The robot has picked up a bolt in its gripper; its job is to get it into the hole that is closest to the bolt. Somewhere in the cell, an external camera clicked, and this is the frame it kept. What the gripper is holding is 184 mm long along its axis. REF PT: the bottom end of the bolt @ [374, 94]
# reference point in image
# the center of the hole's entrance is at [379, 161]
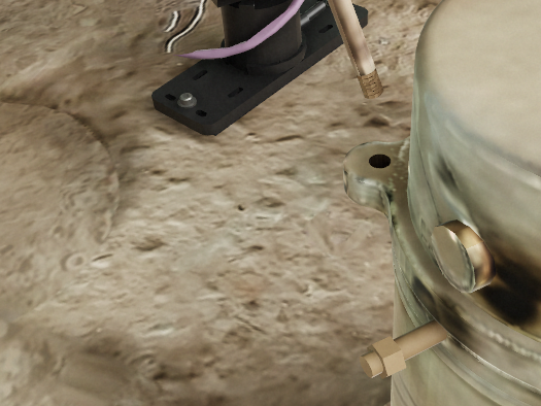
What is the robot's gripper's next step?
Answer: Tilt the bolt's back end 18° right and 6° to the near side, pivoting on its leading end. Shift the bolt 1.6 mm right and 0.8 mm to the near side. Then guide it straight in.
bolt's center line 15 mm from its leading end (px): [355, 44]
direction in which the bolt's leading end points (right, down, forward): [0.40, 0.77, 0.50]
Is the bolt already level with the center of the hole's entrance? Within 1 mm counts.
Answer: no
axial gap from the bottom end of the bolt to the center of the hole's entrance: 21.9 mm
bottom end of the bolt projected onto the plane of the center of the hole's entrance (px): [373, 159]
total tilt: 19°
